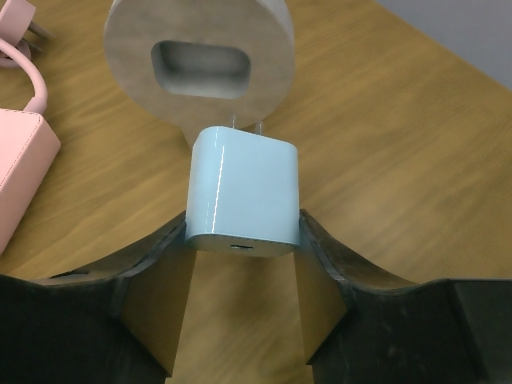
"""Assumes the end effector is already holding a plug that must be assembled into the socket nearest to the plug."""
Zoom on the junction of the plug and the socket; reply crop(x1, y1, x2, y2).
crop(110, 0, 420, 310)
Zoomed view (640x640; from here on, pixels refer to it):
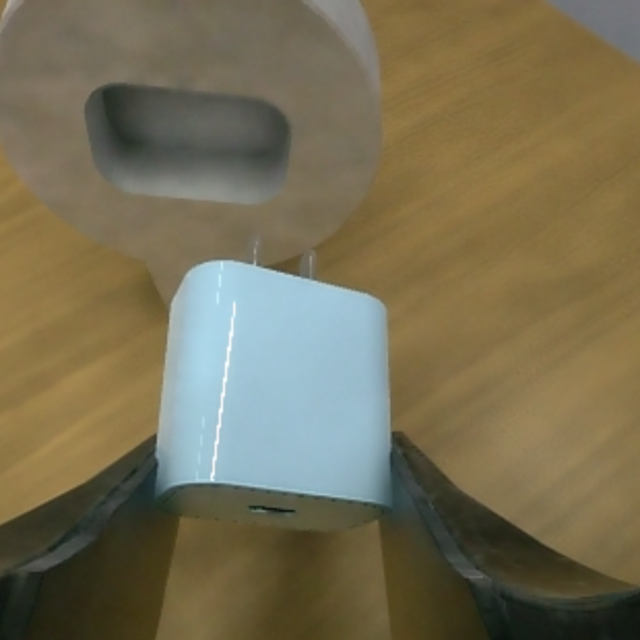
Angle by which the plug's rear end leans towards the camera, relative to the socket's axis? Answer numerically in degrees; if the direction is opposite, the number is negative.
-7.0
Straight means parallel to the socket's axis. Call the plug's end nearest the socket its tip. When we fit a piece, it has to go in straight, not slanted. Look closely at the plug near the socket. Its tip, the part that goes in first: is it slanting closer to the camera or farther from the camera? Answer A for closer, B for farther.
A
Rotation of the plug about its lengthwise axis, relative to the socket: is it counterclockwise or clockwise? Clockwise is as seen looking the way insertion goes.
Clockwise
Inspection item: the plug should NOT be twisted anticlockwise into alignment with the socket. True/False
False
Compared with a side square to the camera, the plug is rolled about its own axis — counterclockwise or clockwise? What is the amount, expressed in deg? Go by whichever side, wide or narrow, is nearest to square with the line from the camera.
Clockwise, 21.0°
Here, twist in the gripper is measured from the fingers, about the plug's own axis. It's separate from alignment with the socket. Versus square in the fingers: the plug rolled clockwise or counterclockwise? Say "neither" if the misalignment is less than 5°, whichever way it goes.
Clockwise
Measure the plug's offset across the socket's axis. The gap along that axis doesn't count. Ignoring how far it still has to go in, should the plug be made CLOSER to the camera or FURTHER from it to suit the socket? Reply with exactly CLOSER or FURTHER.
FURTHER
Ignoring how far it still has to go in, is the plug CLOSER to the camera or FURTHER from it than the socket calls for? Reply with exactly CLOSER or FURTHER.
CLOSER
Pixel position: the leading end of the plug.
(281, 245)
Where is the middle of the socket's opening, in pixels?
(190, 149)
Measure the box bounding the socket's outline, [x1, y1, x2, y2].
[85, 83, 290, 204]
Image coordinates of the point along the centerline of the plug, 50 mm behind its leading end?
(273, 466)
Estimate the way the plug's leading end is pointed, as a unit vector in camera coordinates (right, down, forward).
[0.02, -0.92, 0.38]
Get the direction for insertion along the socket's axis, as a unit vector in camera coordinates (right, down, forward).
[0.02, -0.87, 0.49]
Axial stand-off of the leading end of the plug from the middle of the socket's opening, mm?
32 mm
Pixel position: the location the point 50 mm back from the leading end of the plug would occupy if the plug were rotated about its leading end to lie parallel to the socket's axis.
(271, 454)
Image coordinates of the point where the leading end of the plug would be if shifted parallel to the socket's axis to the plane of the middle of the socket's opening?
(286, 145)
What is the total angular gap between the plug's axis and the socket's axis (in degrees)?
7.1°
